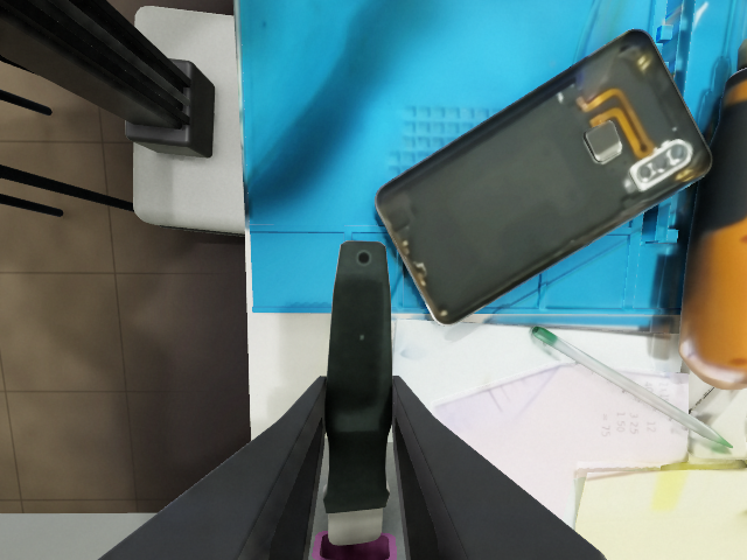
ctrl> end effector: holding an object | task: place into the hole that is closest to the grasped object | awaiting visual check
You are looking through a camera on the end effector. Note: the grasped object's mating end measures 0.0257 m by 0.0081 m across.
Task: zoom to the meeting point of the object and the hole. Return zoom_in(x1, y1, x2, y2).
zoom_in(190, 220, 530, 560)
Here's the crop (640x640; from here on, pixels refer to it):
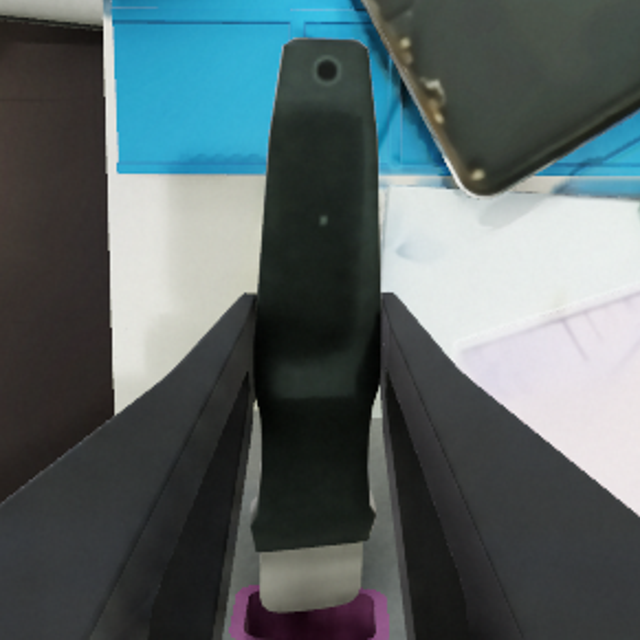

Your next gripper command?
Twist the object 8° clockwise, as seen from its rear end. Then push it straight in.

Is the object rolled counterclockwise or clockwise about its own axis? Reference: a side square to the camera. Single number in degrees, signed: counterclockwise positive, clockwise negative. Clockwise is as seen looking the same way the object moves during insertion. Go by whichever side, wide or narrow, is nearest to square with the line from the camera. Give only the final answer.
6

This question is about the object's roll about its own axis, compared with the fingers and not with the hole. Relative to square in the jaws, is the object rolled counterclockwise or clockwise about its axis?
Counterclockwise
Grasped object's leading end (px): (310, 608)
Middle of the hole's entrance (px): (310, 614)
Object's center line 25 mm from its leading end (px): (313, 500)
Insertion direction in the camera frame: [-0.04, 0.99, 0.11]
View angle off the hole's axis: 40°
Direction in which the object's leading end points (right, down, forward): [-0.03, 0.99, 0.10]
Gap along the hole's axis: 1.8 mm
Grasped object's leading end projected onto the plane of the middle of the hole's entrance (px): (310, 616)
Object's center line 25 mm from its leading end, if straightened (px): (314, 501)
